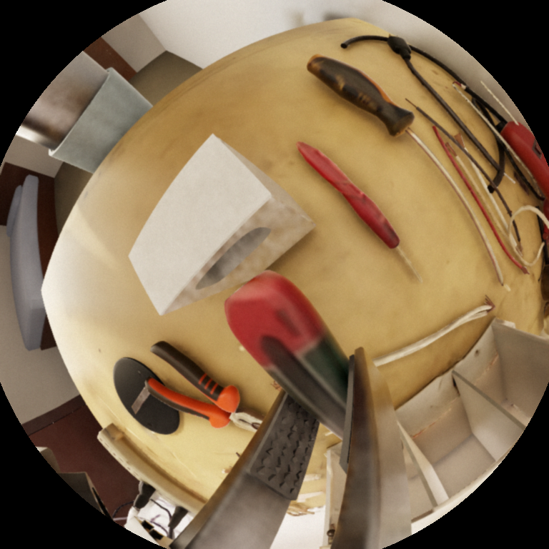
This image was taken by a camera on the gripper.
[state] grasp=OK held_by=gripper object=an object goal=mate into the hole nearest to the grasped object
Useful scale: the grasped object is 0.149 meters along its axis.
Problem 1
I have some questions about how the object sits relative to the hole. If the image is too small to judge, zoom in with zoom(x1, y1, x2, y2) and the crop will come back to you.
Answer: zoom(140, 150, 430, 440)
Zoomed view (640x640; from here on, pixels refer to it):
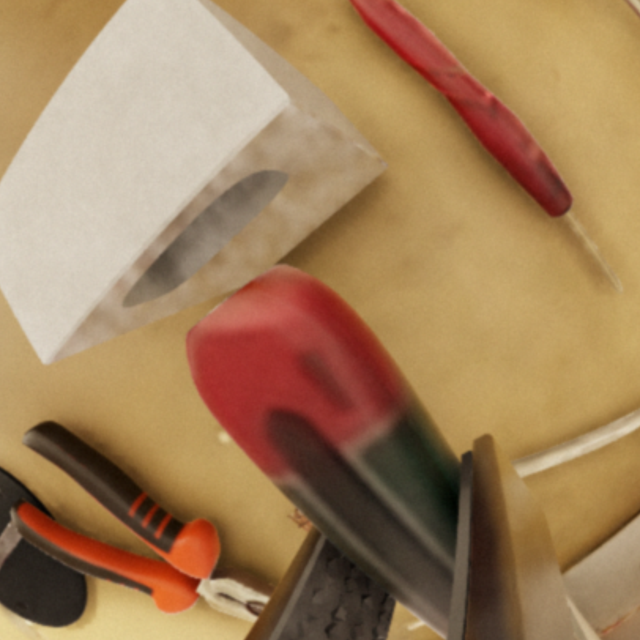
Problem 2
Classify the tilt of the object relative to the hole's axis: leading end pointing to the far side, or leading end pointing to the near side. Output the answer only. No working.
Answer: Near side
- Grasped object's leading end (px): [231, 297]
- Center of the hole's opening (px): [203, 242]
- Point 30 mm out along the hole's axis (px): [316, 390]
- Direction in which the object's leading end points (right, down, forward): [-0.61, -0.79, 0.00]
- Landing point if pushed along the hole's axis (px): [198, 253]
